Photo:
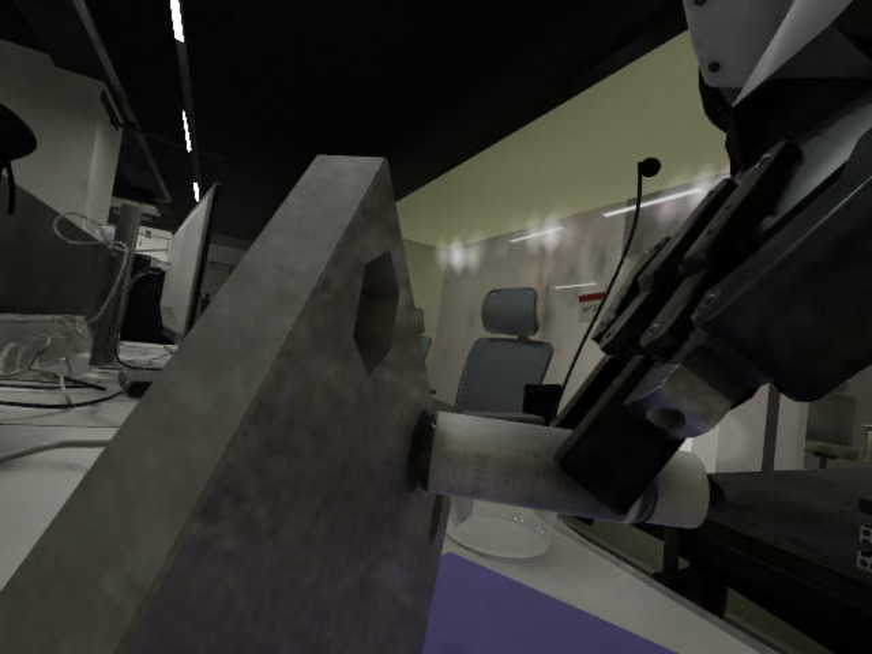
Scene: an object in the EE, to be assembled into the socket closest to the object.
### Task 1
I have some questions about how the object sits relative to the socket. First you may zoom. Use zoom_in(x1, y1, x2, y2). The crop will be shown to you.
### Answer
zoom_in(300, 164, 790, 654)
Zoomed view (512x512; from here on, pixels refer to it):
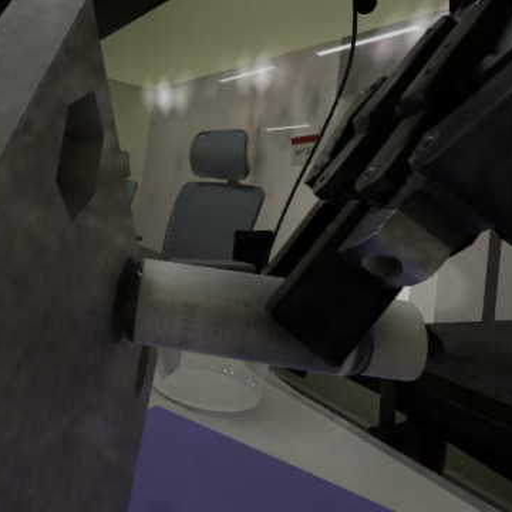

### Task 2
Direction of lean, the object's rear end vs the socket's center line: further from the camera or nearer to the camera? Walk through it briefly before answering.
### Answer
If it were straight, the object would be seen about 79° from end-on
It's seen about 85° from end-on
Its rear end leans 85 - 79 = 6° further from the camera, so its leading end points nearer to the camera
Answer: Further

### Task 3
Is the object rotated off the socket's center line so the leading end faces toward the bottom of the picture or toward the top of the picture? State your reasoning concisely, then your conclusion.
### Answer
Leading end at [130, 298]
50 mm back along its center line: [305, 324]
If it were straight, that would be at [310, 331]
The difference has a component of 5.6 px toward the top of the picture
At about 3.79 px/mm, that's 5.6 / 3.79 = 1.5 mm
Its rear end leans asin(1.5 / 50) = 2° that way, so its leading end points toward the bottom of the picture
Answer: Down

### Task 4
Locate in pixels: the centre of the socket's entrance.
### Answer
[124, 299]

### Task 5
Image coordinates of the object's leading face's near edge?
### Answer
[127, 297]

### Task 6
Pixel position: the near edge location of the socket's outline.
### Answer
[114, 297]

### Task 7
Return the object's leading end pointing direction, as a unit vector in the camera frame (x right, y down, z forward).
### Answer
[-0.99, -0.12, 0.09]

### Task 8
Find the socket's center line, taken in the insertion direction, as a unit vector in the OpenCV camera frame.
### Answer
[-0.97, -0.12, 0.21]

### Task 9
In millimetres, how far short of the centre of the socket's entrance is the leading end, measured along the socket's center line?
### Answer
1.8 mm

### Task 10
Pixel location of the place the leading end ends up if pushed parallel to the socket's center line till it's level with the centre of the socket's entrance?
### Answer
[124, 297]

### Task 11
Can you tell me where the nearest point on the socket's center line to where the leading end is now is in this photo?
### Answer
[130, 300]
